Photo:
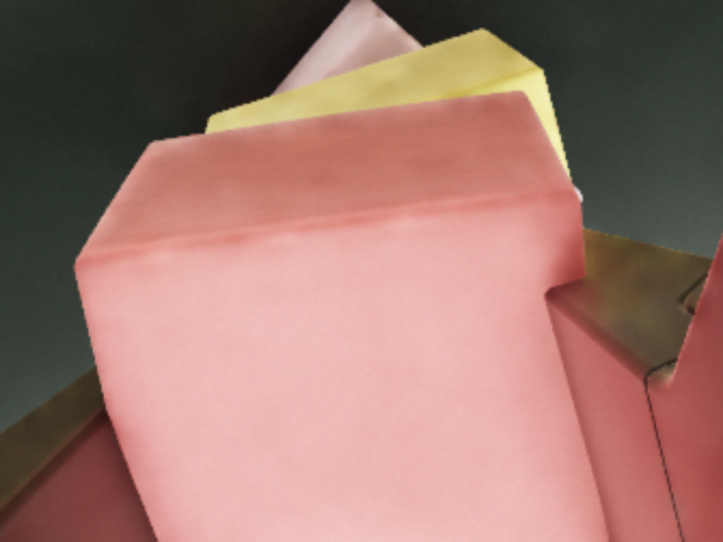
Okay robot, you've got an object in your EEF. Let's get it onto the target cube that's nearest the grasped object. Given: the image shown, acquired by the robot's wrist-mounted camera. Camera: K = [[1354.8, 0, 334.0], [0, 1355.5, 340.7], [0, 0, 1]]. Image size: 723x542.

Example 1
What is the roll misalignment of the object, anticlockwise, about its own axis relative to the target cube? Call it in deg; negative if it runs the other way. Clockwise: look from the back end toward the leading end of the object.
-9

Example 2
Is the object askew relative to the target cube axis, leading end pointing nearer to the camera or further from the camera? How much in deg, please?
nearer, 2 degrees

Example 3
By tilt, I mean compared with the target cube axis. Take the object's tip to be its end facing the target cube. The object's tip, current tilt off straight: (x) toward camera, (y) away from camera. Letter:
x

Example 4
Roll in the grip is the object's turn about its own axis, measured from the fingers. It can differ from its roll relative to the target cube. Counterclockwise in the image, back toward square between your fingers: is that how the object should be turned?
Yes

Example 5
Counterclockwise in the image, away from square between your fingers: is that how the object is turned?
No

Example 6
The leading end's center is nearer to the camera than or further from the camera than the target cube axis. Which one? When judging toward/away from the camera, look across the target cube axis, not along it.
nearer

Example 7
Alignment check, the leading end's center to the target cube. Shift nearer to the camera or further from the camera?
further

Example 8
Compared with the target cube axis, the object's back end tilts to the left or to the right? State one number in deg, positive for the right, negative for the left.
-5

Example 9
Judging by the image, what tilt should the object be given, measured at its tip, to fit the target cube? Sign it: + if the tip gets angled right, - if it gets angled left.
-5°
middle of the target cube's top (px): (417, 286)
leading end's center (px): (360, 296)
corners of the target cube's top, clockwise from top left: (191, 174), (543, 62), (627, 390), (301, 489)
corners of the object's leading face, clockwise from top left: (144, 137), (528, 84), (560, 443), (212, 483)
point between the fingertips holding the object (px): (346, 336)
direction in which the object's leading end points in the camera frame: [0.02, -0.38, 0.93]
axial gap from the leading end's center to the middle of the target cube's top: 3.9 mm
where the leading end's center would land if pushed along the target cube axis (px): (358, 285)
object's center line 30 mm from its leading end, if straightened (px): (386, 411)
